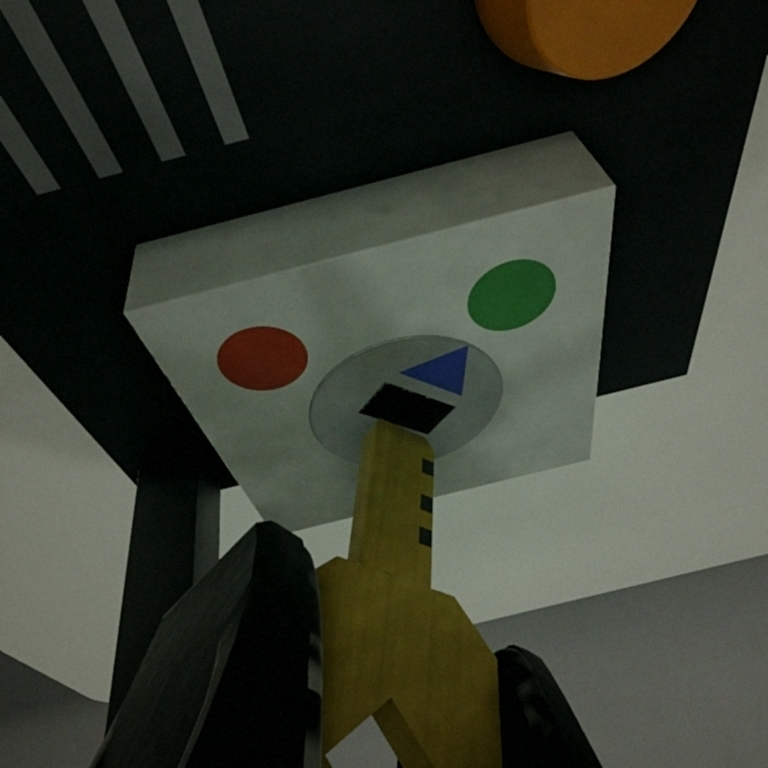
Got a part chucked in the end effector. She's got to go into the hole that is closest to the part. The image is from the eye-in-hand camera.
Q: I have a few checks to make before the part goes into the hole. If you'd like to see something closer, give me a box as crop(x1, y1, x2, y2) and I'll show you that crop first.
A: crop(220, 320, 580, 680)
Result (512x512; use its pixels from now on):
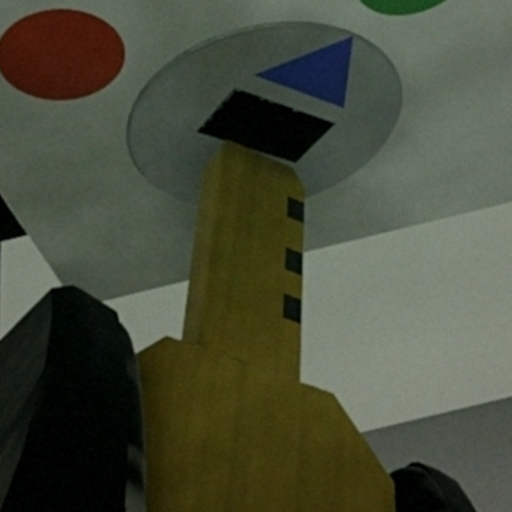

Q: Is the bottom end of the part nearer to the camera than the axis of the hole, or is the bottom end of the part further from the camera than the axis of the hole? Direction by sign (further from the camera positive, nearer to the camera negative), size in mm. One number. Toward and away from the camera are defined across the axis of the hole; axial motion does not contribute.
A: -1

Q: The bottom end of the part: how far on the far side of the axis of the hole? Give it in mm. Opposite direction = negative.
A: -1

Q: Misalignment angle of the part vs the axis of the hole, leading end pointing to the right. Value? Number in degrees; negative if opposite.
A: 12.9
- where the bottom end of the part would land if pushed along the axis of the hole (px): (248,126)
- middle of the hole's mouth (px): (266,127)
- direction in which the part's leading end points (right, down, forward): [0.08, -0.71, 0.70]

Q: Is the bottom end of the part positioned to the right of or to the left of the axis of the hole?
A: left
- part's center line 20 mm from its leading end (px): (242,332)

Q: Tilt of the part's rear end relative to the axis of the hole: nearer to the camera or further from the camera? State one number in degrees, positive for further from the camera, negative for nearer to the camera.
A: -3.7

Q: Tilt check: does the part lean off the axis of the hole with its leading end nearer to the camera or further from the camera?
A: further
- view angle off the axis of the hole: 50.3°
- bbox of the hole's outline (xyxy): [204, 93, 327, 158]
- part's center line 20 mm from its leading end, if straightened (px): (295,333)

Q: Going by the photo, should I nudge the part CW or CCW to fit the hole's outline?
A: Nudge it 4.6° CW.
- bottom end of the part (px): (255,157)
